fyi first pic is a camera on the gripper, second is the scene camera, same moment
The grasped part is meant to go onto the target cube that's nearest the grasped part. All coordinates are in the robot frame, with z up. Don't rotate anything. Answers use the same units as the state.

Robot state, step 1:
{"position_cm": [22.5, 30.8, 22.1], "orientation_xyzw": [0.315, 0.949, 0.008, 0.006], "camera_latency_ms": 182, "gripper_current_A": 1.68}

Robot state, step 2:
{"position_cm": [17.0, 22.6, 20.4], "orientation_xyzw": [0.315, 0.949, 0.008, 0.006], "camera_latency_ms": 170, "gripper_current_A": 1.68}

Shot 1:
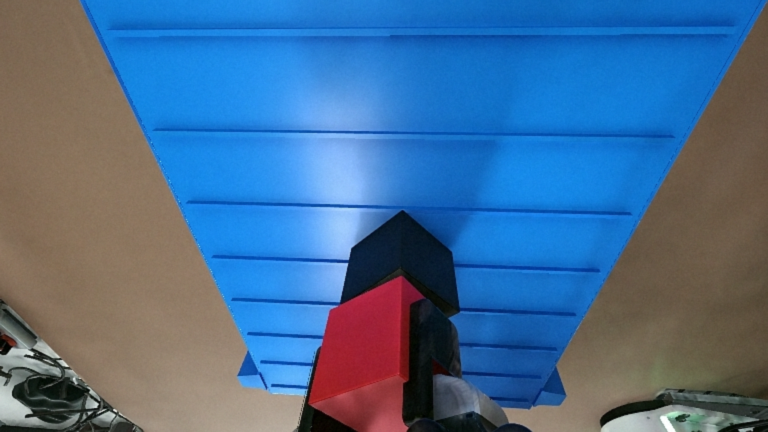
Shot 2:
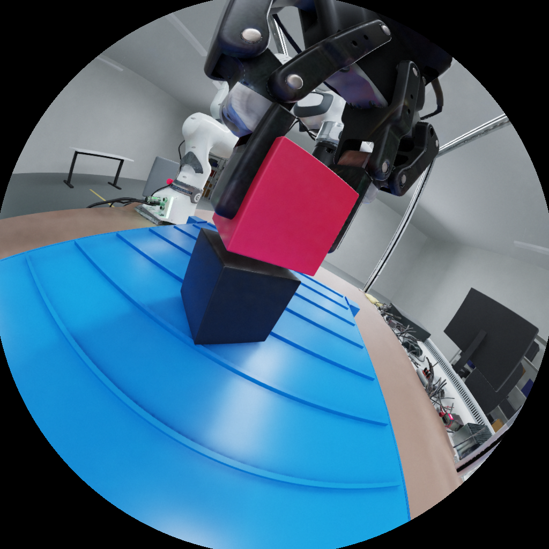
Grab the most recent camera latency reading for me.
170 ms
